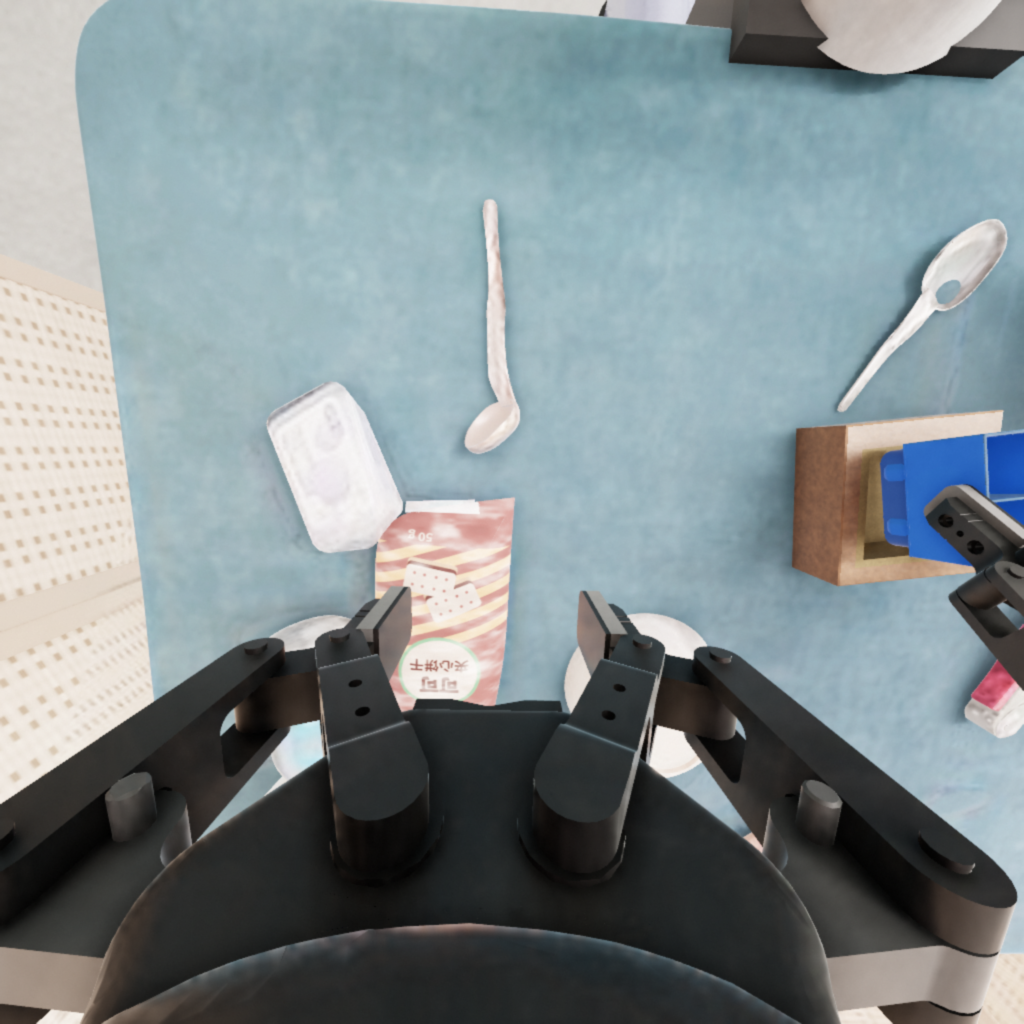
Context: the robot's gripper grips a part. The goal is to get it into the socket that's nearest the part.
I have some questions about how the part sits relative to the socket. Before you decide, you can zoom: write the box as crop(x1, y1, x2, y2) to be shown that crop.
crop(754, 340, 1024, 610)
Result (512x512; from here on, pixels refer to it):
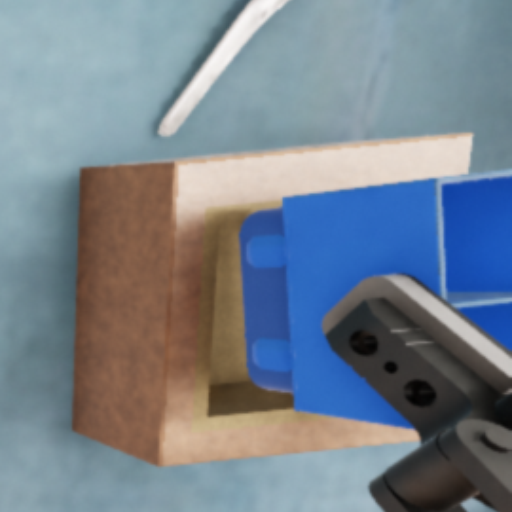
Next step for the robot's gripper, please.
Swing the part's back end 7° down in the image and 3° away from the camera, pivoting on its leading end. Shift the part 6.9 mm down in the image and 9.7 mm away from the camera. Then push it straight in.
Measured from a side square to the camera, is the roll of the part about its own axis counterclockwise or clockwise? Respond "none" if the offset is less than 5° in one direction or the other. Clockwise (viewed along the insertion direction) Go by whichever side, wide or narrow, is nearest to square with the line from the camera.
counterclockwise
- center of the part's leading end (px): (333, 293)
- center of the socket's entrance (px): (312, 312)
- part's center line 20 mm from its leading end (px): (408, 293)
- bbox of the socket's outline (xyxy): [207, 201, 421, 417]
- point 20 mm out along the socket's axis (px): (380, 321)
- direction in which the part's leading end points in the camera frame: [0.01, -0.05, 1.00]
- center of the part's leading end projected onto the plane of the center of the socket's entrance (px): (291, 288)
